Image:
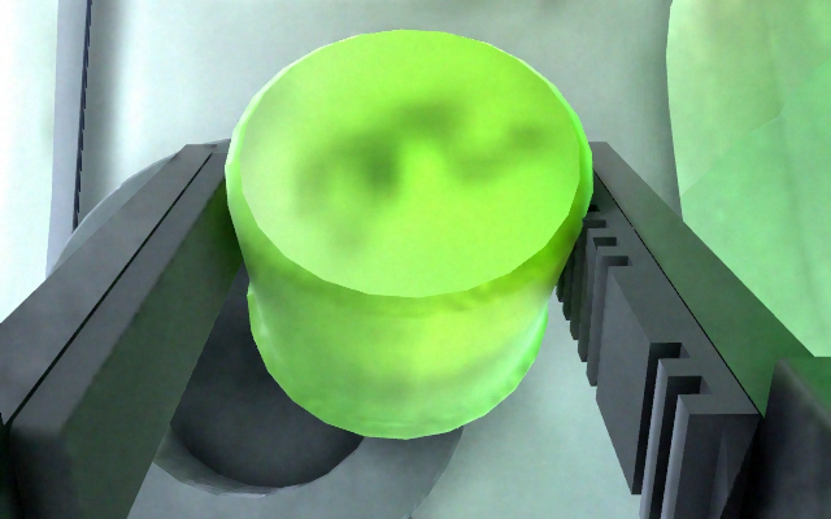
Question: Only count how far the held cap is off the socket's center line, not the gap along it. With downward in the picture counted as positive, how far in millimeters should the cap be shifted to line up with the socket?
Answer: +5.7 mm
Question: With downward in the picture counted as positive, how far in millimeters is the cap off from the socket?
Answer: -5.7 mm
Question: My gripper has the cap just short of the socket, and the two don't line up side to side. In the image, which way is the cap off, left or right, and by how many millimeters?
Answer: Right, 19.6 mm
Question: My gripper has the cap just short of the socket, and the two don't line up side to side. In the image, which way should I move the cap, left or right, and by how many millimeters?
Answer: Left, 19.6 mm
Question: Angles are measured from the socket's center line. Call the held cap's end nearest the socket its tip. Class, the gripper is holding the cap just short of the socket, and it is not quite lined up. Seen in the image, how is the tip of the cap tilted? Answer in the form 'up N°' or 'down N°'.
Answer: down 18.4°
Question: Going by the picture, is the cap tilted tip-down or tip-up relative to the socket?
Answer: tip-down
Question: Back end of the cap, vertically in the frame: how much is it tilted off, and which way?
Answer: 18.4°, up
